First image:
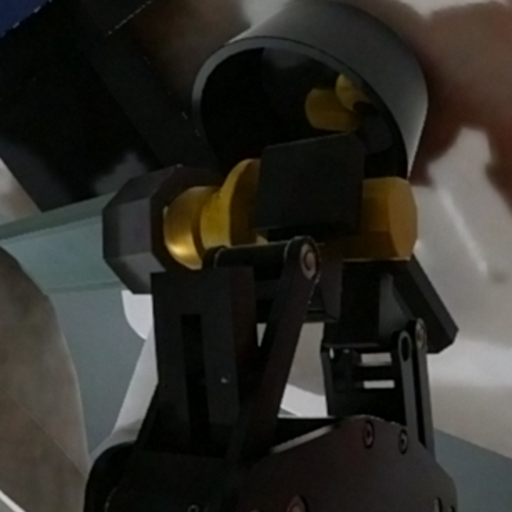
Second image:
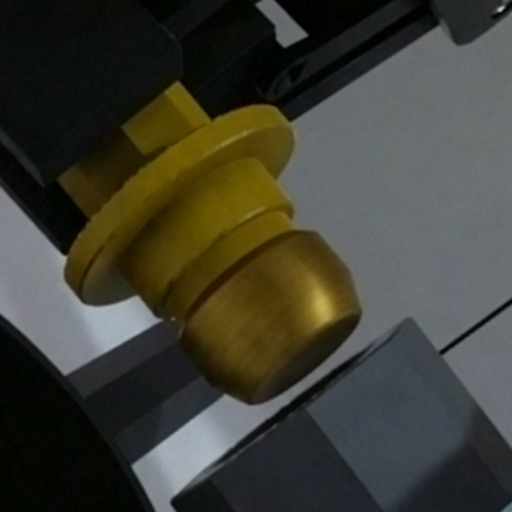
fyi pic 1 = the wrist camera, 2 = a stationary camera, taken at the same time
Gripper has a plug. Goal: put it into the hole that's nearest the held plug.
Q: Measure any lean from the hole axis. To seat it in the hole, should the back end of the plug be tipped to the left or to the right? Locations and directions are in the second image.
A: right

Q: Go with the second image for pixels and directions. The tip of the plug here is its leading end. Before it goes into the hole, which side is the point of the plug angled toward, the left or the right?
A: It's angled toward the right.

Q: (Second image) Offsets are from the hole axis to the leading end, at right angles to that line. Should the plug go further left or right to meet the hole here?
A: left

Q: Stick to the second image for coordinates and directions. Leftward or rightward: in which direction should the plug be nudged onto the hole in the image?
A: Leftward

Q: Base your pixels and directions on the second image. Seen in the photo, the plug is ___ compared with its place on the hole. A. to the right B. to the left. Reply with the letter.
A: A

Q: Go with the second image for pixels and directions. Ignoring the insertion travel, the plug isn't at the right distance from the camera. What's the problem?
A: It's too close to the camera.

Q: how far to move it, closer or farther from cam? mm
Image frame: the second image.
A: farther, 6 mm

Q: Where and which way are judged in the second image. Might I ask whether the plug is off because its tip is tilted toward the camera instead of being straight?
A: Yes

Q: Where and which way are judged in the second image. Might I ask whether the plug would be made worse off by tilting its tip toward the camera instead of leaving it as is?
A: Yes

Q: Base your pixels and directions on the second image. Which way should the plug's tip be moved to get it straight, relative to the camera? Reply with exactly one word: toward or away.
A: away
